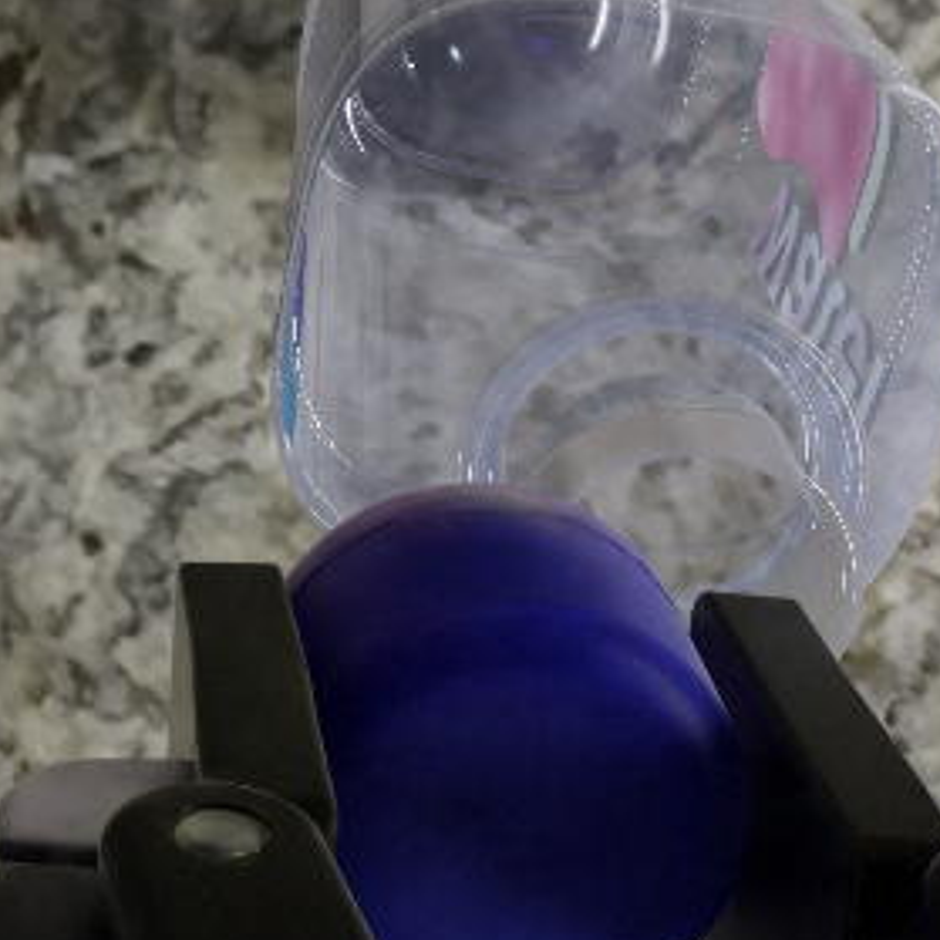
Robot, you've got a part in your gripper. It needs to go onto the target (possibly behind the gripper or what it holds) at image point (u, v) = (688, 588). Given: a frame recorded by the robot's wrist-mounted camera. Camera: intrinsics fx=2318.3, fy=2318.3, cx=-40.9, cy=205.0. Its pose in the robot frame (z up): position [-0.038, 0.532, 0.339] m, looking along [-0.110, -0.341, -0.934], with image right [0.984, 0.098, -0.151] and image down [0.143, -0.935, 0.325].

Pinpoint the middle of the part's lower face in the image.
x=466, y=680

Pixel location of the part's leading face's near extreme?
x=424, y=485

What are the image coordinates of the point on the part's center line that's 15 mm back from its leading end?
x=501, y=786

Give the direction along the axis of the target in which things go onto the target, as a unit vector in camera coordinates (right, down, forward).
[0.15, -0.32, 0.93]

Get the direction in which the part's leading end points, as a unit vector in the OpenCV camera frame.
[0.06, -0.26, 0.96]

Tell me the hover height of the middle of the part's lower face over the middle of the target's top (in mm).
12.3

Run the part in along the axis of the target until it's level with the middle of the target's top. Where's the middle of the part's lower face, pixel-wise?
x=458, y=598

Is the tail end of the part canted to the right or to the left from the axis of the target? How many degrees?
6 degrees right

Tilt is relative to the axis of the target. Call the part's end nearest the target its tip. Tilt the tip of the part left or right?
Right

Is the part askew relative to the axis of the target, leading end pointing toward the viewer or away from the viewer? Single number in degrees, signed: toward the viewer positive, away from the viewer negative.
-2

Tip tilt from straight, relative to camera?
2° away from the camera.

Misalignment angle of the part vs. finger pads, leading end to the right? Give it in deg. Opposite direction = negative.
0

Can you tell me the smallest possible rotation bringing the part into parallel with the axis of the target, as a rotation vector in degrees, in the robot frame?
[4, -5, 0]

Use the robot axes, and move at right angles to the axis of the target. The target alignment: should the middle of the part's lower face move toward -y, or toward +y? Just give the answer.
+y

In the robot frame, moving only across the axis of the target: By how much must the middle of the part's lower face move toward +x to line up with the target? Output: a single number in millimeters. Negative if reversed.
16.6

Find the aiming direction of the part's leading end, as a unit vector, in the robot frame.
[-0.08, -0.08, -0.99]

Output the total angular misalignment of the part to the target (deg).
6
